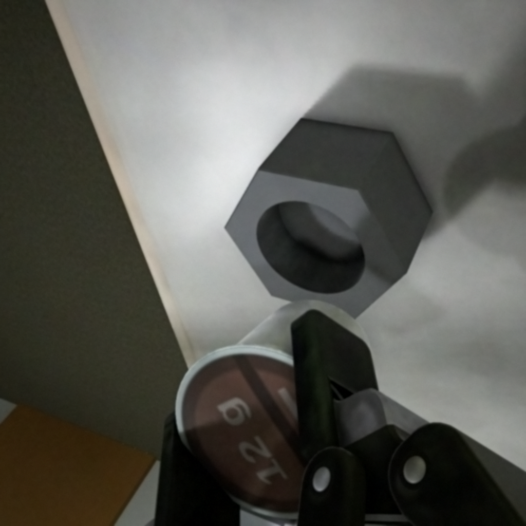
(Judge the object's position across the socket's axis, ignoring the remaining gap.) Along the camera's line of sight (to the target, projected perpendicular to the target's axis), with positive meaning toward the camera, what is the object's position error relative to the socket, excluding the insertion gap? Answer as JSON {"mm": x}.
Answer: {"mm": -8.0}
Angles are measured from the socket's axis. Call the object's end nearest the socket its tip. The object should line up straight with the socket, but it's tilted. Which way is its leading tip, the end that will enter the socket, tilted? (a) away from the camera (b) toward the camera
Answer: a
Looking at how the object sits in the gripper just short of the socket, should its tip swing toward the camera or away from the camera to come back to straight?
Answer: Its tip should swing 23° toward the camera.
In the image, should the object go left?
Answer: Yes
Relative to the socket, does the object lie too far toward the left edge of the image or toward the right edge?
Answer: It lies too far toward the right edge.
